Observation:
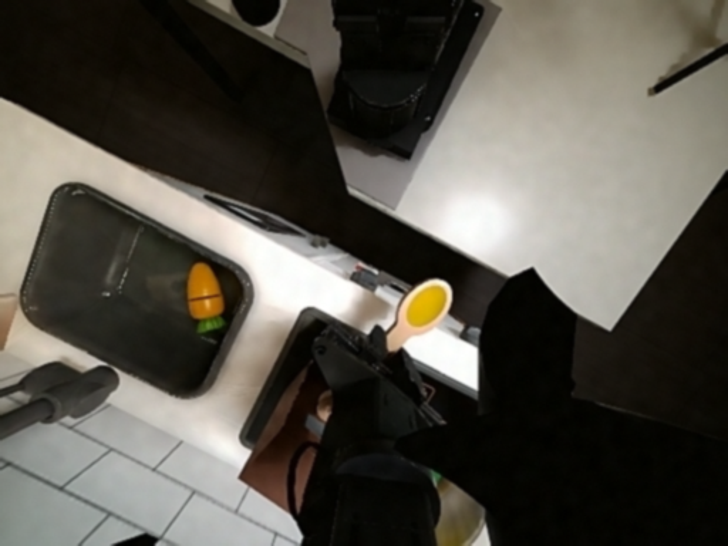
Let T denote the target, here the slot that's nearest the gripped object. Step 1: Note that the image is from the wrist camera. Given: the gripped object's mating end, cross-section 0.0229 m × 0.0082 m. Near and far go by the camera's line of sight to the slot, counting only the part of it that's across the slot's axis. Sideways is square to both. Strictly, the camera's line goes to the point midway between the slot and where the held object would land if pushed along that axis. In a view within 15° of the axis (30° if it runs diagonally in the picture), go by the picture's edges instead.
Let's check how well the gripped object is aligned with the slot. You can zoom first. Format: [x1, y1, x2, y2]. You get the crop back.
[250, 330, 400, 480]
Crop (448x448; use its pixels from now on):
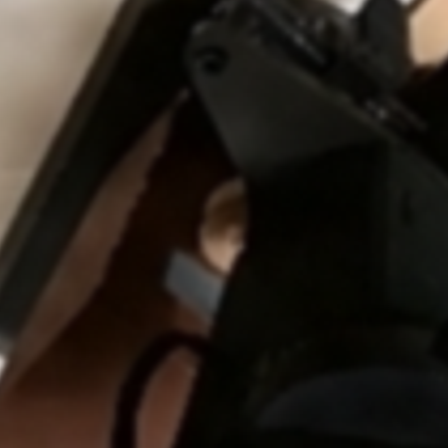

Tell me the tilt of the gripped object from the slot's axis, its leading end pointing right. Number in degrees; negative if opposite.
-0.1

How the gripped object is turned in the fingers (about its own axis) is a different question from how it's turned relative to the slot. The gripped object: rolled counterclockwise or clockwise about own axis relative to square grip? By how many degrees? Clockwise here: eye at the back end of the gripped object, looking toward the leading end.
counterclockwise, 4.6 degrees

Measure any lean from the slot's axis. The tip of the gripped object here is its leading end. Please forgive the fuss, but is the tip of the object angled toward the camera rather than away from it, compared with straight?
Yes

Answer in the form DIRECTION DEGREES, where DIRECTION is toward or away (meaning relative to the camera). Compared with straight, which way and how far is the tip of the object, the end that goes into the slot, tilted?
toward 5.3

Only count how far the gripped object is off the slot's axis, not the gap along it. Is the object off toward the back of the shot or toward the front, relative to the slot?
Toward the back

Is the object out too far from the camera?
Yes
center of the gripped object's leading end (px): (215, 254)
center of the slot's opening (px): (209, 295)
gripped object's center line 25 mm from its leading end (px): (275, 190)
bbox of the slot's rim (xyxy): [163, 249, 251, 344]
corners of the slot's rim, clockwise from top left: (175, 249), (251, 305), (244, 344), (163, 285)
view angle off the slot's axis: 50.4 degrees
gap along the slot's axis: 2 mm
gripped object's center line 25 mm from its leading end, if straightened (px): (272, 193)
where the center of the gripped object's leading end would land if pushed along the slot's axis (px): (211, 258)
